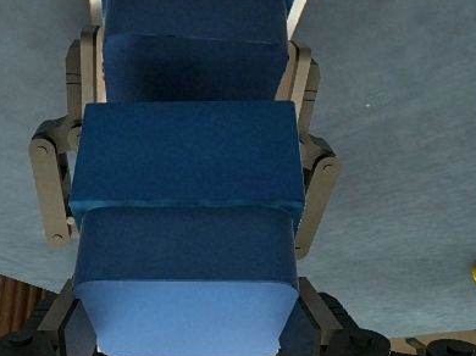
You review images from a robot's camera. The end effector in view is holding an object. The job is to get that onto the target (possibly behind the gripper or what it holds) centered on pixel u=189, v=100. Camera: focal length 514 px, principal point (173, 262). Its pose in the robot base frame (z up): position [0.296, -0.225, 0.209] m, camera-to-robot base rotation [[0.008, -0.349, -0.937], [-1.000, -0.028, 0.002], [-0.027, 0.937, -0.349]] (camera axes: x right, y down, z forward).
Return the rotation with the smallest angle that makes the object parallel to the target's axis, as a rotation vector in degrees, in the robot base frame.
[1, -9, 0]

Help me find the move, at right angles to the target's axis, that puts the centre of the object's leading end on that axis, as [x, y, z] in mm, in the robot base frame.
[9.0, 0.9, 0.0]

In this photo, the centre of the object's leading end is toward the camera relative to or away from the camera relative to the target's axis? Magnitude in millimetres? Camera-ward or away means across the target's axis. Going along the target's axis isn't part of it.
away, 9 mm

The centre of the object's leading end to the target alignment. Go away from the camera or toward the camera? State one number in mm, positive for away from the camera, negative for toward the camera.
-9

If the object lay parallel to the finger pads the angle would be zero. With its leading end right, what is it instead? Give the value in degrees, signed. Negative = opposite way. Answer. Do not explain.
+2

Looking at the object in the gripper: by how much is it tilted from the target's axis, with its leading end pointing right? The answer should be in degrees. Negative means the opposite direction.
0

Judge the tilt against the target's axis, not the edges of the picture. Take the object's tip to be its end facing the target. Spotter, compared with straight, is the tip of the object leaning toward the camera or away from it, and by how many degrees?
Away from the camera, 9°

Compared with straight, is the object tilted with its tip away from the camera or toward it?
It's tilted with its tip away from the camera.

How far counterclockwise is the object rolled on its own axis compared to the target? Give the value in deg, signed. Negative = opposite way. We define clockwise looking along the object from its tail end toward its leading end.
+6

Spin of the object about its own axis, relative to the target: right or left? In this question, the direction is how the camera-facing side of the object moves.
left

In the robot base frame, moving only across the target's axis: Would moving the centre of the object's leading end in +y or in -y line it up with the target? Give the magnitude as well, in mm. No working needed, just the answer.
+y, 1 mm

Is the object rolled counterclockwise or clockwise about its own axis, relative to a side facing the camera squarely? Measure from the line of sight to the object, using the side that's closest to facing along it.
counterclockwise

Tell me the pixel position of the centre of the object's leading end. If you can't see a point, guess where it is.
(190, 170)

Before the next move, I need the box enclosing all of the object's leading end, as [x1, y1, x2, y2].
[83, 100, 296, 222]

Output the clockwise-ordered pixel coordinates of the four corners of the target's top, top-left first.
(98, 30), (296, 43), (255, 151), (109, 143)

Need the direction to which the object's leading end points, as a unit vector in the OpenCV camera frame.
[0.03, -0.87, 0.50]

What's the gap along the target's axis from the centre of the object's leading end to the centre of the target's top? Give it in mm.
23 mm

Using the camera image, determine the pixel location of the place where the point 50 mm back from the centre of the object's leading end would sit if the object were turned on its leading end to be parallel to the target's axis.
(187, 307)

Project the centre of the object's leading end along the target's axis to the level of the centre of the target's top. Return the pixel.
(191, 116)
